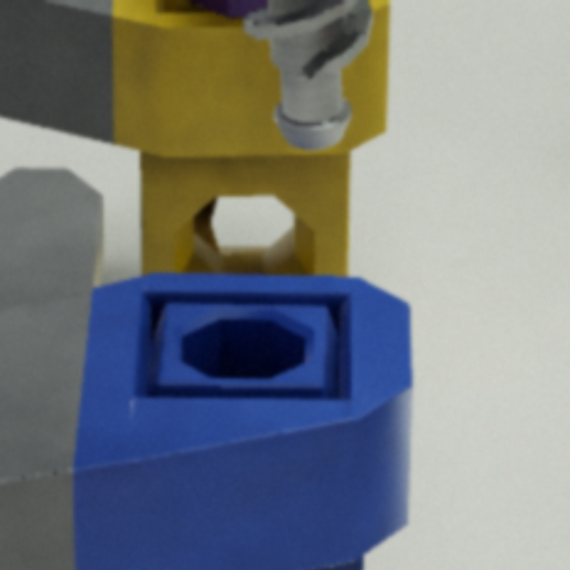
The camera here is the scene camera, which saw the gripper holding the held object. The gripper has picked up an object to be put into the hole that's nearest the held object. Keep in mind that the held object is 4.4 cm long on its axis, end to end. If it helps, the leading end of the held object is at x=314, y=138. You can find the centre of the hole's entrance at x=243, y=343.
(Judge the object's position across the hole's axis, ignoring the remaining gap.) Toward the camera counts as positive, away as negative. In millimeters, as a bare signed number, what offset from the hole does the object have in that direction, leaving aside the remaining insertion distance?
6.7
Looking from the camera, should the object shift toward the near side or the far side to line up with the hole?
Far side
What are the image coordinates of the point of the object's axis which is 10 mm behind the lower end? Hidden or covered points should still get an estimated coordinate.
x=309, y=40
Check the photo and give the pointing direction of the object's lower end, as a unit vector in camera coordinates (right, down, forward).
[0.10, 0.81, 0.58]
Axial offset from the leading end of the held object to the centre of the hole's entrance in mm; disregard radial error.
25.2 mm
